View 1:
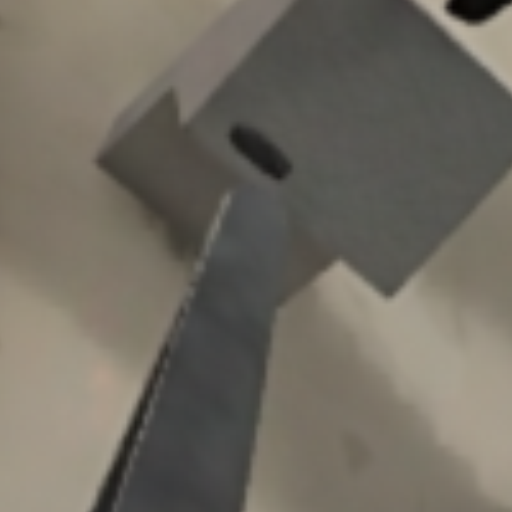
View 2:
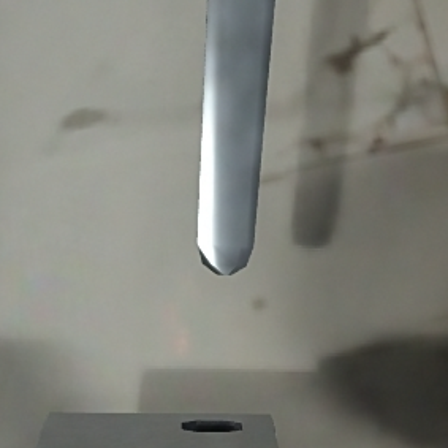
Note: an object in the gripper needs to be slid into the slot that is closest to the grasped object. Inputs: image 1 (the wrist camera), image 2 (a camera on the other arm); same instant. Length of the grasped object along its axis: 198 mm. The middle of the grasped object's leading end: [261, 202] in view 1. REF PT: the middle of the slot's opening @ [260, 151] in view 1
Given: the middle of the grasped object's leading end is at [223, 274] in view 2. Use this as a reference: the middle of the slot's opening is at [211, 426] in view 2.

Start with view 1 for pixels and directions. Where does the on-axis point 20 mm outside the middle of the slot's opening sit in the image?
[270, 183]

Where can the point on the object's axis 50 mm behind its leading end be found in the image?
[215, 360]

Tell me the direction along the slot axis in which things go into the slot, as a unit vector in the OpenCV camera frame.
[0.03, -0.30, 0.95]

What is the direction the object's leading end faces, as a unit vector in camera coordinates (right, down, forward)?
[0.22, -0.41, 0.88]

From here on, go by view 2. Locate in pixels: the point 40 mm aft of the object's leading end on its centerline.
[235, 74]

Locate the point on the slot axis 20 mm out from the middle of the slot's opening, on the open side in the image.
[212, 336]

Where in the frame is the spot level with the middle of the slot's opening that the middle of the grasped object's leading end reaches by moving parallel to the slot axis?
[222, 423]

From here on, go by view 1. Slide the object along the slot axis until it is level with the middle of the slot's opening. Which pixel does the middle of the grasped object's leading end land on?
[245, 149]

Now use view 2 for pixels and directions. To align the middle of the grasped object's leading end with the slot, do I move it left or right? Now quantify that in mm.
left, 2 mm

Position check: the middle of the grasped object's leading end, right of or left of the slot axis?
right

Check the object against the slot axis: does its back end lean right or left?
right

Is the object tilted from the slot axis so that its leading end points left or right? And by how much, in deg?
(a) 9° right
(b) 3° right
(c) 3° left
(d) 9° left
c

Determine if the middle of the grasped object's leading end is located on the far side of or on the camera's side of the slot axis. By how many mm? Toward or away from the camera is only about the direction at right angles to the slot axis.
far side, 1 mm

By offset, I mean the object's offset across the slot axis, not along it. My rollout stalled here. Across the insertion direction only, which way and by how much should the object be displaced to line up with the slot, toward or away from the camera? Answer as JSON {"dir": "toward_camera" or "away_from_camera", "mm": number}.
{"dir": "toward_camera", "mm": 1}

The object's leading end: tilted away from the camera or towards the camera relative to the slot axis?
towards

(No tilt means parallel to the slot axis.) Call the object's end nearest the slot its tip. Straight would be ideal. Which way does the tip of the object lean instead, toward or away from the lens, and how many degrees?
Toward the lens, 13°

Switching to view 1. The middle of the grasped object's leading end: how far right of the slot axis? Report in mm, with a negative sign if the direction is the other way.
-3

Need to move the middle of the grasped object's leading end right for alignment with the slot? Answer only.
yes

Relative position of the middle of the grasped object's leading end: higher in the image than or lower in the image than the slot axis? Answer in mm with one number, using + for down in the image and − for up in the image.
0
